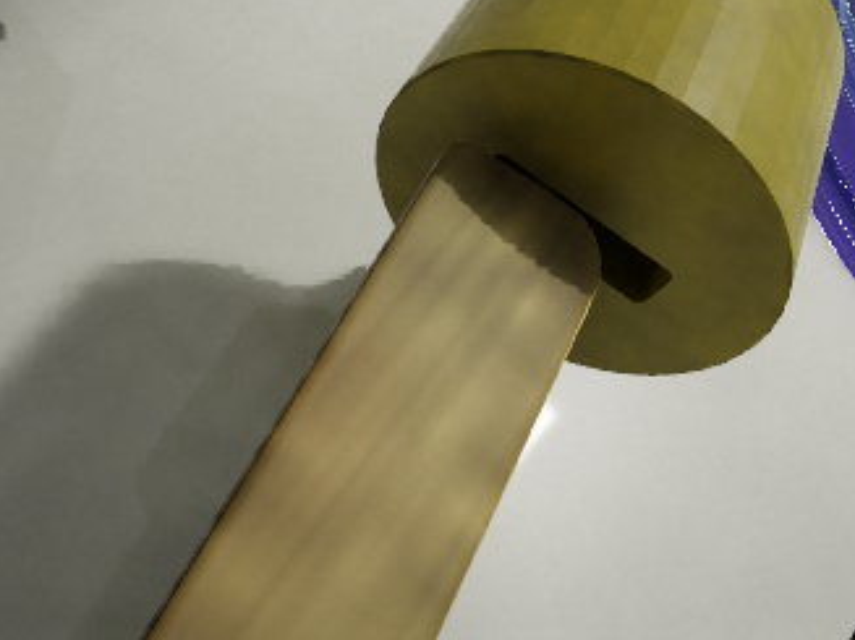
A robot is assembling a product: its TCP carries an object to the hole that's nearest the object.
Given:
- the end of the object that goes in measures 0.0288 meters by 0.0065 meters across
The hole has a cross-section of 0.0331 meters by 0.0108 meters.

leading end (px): (534, 194)
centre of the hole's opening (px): (570, 230)
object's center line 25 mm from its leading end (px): (464, 318)
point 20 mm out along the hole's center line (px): (522, 332)
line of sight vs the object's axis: 47°
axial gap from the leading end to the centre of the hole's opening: 3 mm
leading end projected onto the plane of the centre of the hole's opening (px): (541, 182)

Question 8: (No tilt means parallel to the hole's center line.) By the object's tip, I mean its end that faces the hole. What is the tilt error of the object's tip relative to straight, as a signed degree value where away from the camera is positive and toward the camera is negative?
+3°

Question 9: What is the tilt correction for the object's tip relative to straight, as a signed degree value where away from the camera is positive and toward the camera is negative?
-3°

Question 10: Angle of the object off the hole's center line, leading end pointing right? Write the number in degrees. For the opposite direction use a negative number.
+1

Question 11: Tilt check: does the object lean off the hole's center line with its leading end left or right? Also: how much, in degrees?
1° right

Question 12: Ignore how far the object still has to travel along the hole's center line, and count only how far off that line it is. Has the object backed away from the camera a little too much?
No
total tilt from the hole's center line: 3°
